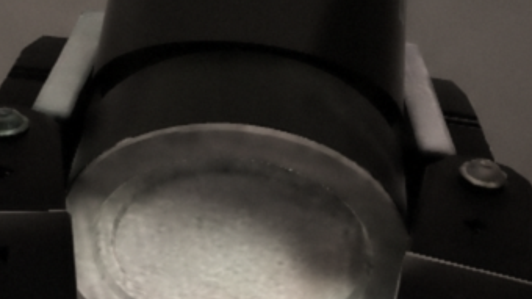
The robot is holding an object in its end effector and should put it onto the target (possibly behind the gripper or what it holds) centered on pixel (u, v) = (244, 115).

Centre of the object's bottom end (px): x=239, y=177
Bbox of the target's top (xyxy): [92, 41, 401, 171]
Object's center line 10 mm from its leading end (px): x=231, y=238
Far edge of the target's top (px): x=237, y=168
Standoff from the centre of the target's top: 0.9 cm
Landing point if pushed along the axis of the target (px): x=247, y=113
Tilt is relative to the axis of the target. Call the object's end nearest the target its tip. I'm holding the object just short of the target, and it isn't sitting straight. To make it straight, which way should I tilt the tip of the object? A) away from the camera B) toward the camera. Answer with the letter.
B
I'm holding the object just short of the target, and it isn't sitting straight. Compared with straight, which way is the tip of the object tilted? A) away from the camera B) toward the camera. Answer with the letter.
A
